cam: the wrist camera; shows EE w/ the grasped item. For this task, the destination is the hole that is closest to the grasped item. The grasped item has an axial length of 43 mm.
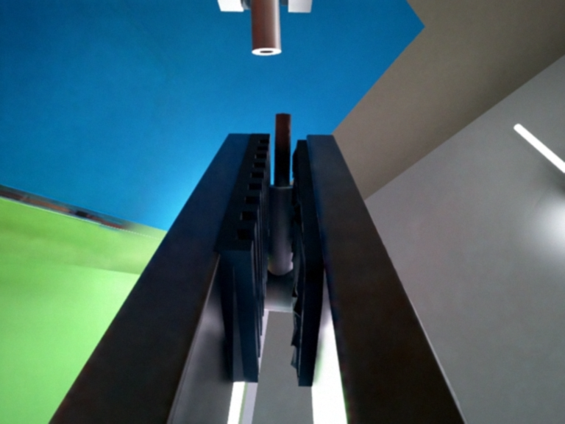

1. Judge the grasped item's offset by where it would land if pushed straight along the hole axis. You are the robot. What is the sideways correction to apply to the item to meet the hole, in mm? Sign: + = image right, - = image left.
-4 mm
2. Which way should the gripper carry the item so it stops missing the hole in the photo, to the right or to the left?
It should carry it to the left.
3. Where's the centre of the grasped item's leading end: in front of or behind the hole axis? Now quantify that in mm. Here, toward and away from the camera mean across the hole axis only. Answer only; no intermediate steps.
In front, 10 mm
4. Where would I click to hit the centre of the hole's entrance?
[266, 51]
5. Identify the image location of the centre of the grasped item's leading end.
[283, 112]
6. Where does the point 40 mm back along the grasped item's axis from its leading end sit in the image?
[279, 296]
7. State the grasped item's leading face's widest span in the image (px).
16 px
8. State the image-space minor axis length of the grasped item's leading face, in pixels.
1 px
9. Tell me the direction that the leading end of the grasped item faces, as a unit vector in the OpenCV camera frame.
[0.02, -0.98, -0.21]
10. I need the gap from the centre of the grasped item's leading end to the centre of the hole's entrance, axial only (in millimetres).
14 mm
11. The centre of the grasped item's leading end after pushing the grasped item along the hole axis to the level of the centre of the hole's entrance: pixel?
[284, 37]
